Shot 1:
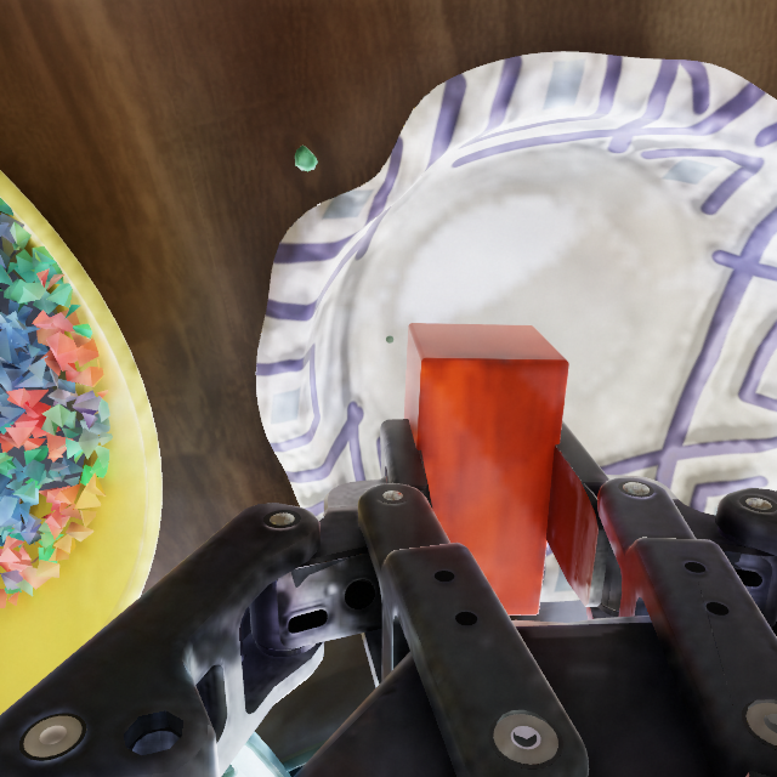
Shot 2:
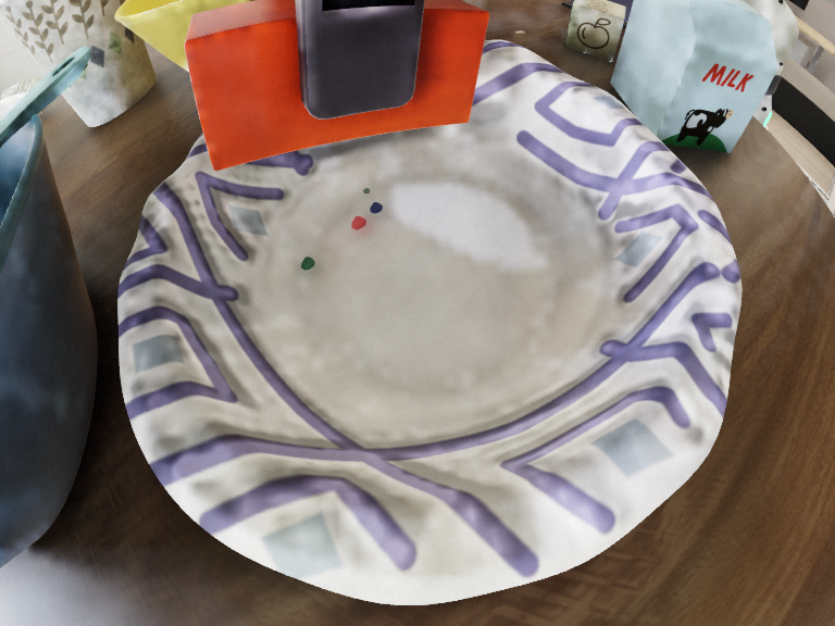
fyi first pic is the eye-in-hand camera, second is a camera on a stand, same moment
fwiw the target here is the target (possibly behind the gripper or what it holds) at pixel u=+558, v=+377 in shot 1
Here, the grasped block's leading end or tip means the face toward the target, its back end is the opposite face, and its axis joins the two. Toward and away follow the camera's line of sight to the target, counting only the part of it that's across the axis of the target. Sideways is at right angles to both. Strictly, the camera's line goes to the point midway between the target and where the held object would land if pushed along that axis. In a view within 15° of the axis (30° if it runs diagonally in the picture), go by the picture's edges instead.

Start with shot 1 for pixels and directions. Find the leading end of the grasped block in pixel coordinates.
(462, 442)
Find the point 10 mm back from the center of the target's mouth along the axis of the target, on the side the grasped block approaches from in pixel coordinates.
(572, 397)
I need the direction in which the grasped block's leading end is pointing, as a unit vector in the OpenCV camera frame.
[-0.07, -0.33, 0.94]
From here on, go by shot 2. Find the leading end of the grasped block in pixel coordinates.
(333, 113)
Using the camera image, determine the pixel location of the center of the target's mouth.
(427, 182)
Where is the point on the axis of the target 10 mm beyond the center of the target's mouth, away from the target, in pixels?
(426, 147)
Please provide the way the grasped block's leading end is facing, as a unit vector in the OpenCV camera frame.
[-0.09, 0.57, 0.82]
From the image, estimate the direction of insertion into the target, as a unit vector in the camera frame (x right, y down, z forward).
[0.04, 0.45, 0.89]
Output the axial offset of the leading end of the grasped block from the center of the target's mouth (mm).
8
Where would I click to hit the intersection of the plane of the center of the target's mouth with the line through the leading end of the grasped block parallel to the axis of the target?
(339, 139)
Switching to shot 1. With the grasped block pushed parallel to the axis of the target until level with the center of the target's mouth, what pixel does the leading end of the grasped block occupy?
(455, 423)
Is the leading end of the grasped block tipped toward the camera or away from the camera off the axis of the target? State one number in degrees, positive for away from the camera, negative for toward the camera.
11
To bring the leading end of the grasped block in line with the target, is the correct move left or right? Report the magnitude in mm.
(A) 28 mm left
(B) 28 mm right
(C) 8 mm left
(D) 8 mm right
B
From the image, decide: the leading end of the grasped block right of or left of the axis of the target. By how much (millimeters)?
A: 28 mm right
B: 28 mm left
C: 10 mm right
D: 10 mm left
B
